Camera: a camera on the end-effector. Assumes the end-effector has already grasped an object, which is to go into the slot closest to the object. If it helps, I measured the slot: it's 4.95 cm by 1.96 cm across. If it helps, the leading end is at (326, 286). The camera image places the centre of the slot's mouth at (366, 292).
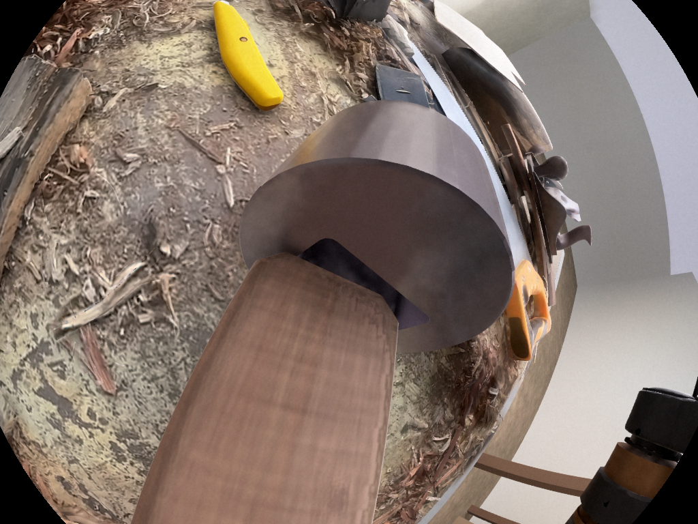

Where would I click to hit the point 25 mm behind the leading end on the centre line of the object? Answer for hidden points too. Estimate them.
(306, 352)
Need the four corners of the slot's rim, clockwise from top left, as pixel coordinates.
(292, 260), (327, 233), (433, 320), (392, 332)
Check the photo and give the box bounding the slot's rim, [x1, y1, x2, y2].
[292, 233, 433, 332]
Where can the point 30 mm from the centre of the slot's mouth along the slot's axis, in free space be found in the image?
(342, 378)
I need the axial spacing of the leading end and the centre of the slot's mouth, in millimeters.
2.1
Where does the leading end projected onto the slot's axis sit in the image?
(365, 298)
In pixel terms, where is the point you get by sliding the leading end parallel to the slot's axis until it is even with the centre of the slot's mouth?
(328, 281)
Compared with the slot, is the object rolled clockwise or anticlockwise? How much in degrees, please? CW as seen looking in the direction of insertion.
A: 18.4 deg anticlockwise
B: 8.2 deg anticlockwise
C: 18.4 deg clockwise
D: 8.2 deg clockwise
A
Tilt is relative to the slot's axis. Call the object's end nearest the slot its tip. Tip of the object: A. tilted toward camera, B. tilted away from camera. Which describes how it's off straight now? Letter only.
B
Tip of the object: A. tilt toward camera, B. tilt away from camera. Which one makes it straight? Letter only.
A
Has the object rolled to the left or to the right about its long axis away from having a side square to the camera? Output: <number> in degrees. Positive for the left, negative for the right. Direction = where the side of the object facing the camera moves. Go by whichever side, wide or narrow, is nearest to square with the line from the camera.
-8.9
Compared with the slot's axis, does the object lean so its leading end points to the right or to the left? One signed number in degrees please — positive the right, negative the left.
-3.4
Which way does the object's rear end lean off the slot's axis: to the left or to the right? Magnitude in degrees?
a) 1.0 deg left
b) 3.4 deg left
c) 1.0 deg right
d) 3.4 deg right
d
